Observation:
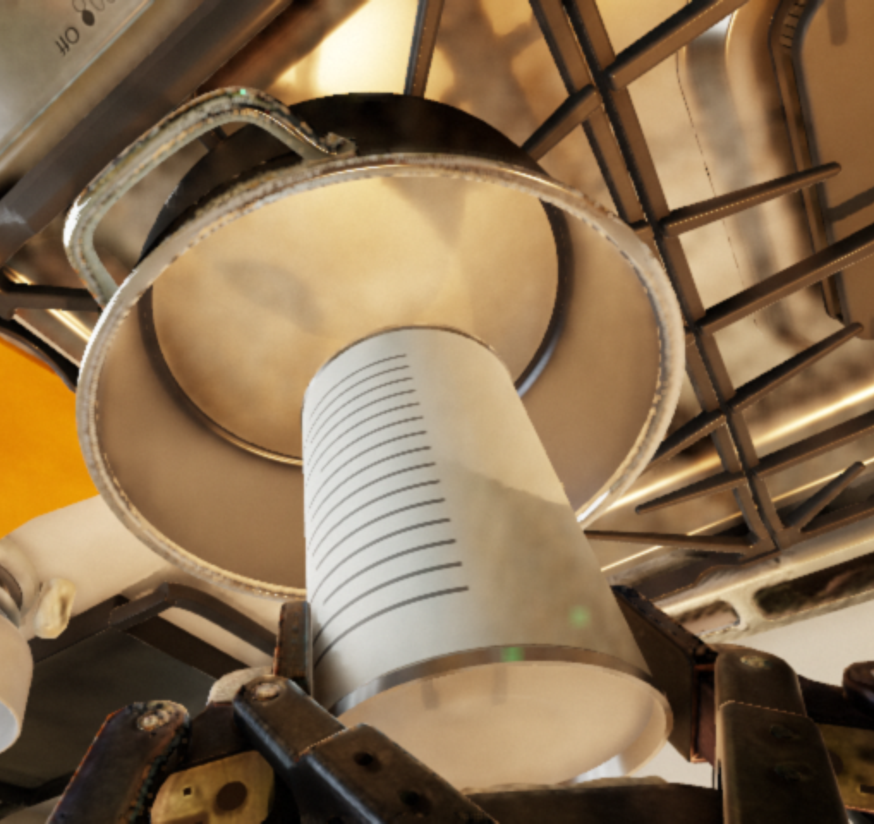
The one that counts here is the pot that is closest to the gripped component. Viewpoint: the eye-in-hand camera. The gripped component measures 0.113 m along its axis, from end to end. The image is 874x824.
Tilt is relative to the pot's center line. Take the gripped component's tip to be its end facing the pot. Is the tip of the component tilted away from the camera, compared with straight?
Yes

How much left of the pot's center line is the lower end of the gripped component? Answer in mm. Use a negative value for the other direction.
-11.6

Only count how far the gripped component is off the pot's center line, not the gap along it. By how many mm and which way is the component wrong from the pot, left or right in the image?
11.6 mm right

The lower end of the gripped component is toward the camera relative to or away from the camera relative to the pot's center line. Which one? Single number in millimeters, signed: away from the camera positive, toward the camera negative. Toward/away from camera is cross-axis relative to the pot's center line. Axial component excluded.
-21.3

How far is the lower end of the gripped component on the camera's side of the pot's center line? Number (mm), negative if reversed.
21.3

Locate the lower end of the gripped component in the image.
(406, 414)

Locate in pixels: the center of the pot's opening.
(382, 452)

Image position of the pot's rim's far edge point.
(417, 596)

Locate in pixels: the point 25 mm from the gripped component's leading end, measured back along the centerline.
(418, 463)

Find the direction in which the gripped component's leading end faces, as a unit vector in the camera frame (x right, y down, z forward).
[-0.04, -0.62, 0.78]

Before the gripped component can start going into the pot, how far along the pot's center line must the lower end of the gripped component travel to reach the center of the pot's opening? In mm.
4.9 mm

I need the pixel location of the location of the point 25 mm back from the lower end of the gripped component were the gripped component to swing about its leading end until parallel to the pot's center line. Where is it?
(420, 467)

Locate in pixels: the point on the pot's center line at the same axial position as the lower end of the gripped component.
(384, 461)

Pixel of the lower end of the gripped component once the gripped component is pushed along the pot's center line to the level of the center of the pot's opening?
(404, 405)

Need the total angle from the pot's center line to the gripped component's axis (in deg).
4°
